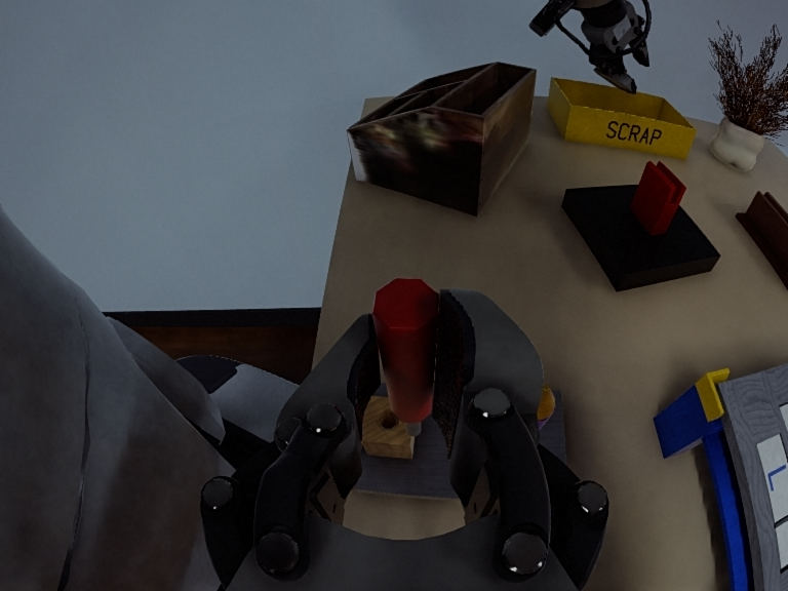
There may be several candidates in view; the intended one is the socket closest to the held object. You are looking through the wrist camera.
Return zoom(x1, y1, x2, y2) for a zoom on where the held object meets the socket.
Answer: zoom(370, 370, 500, 500)
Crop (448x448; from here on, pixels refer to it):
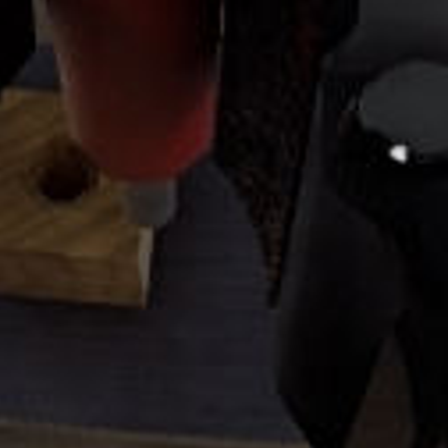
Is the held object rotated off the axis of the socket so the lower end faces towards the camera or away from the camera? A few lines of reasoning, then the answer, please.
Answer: Lower end at (148, 205)
50 mm back along its center line: (142, 91)
If it were straight, that would be at (134, 83)
The difference has a component of 10.2 px towards the camera
At about 7.27 px/mm, that's 10.2 / 7.27 = 1.4 mm
Its upper end leans asin(1.4 / 50) = 2° that way, so its lower end points away from the camera
So: away
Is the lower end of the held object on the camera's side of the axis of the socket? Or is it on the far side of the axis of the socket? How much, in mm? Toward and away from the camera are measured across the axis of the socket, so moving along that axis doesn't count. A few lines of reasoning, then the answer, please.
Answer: Lower end at (148, 205), socket at (60, 171)
Gap along the axis ≈ 13.5 mm
Pushed straight in, it lands at (151, 229)
Its miss has a component of 75.1 px towards the camera
Scale that way ≈ 5.45 px/mm
Offset = 75.1 / 5.45 = 13.8 mm
So: camera's side, 13.8 mm
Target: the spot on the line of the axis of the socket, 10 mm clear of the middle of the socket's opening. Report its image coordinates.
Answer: (54, 151)
